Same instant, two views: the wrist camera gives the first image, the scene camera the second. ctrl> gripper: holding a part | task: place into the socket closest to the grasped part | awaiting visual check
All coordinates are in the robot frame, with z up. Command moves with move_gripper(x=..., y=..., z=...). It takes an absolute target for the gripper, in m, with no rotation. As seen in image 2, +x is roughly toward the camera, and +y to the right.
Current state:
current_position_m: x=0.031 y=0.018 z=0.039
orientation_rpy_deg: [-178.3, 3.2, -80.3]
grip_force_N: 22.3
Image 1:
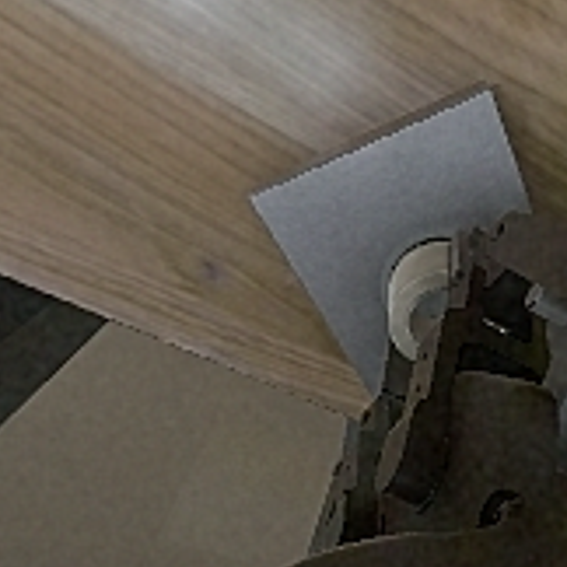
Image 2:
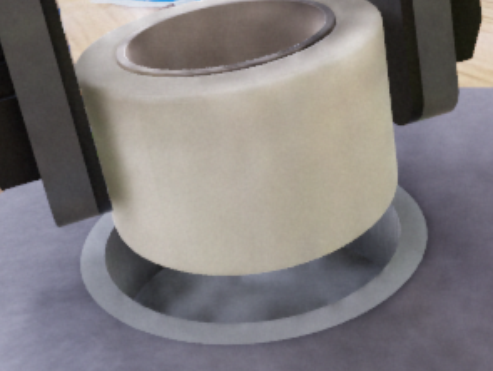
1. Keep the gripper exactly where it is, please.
move_gripper(x=0.031, y=0.018, z=0.039)
